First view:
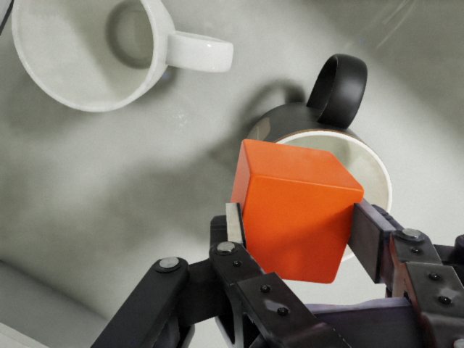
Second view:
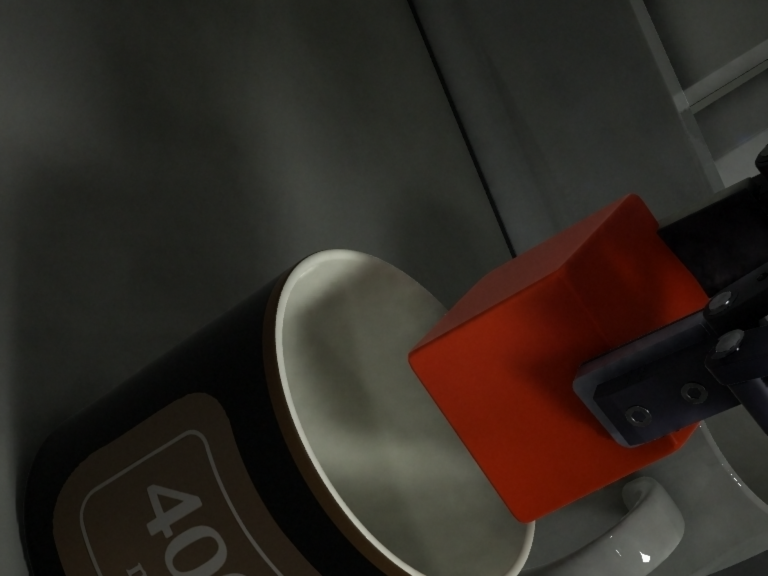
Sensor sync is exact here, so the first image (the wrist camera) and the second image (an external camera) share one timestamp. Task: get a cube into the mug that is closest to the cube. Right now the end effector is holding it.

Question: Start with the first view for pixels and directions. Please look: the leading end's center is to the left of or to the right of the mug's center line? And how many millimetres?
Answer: 16.9 mm left
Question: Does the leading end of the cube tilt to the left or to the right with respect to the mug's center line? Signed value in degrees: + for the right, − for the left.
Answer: -5
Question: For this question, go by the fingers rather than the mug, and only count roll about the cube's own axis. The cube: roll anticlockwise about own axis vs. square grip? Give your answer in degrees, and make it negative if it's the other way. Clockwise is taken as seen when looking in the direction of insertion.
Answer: -13
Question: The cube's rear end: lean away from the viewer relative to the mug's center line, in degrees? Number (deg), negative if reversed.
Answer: 2
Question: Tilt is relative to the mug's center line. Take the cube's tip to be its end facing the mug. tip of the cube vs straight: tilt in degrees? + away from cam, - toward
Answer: -2°
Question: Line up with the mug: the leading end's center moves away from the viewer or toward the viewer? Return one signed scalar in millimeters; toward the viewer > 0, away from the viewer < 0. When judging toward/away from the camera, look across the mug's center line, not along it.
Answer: -21.9
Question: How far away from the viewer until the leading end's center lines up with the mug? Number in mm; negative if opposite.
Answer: 21.9
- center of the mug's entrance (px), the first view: (313,205)
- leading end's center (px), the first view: (277,186)
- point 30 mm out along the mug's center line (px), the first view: (323,231)
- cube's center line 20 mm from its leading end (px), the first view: (283,203)
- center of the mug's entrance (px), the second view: (411,417)
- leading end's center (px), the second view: (501,398)
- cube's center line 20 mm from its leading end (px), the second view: (562,365)
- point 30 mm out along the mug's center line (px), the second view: (507,362)
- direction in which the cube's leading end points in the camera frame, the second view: [-0.70, 0.41, 0.58]
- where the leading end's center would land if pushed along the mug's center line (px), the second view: (474,413)
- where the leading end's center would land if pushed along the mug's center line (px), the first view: (275,180)
